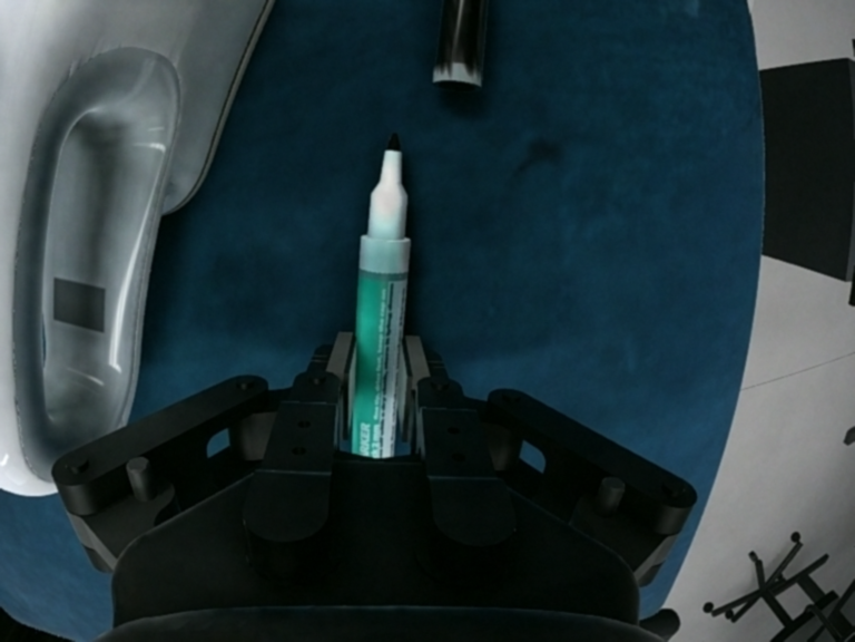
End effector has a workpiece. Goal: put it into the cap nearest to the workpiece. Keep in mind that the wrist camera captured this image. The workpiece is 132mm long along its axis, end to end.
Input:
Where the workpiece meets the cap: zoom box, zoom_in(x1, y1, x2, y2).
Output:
zoom_in(290, 40, 500, 250)
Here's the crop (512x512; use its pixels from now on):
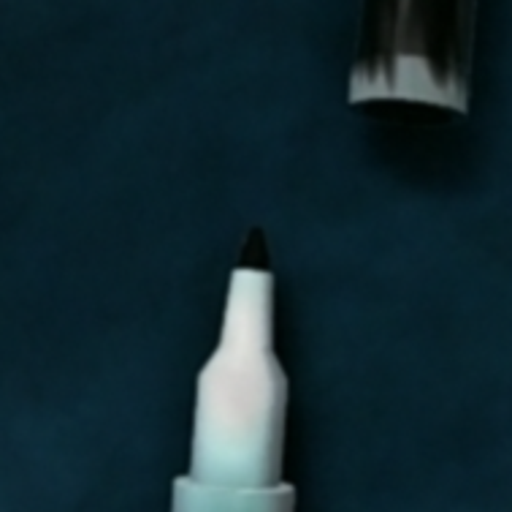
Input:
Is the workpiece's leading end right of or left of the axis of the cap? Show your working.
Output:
Leading end at [257, 227], cap at [407, 114]
Gap along the axis ≈ 17.7 mm
Pushed straight in, it lands at [270, 99]
Its miss has a component of 138.2 px left
Scale that way ≈ 7.65 px/mm
Offset = 138.2 / 7.65 = 18.1 mm
Answer: Left
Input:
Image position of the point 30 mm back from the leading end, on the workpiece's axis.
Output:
[237, 453]
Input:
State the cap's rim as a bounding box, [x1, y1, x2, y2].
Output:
[360, 102, 453, 125]
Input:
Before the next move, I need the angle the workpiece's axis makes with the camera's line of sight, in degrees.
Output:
83°
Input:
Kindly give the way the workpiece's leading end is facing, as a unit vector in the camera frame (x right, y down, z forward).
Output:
[0.09, -0.95, -0.29]
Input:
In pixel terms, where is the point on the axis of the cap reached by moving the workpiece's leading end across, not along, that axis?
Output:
[394, 241]
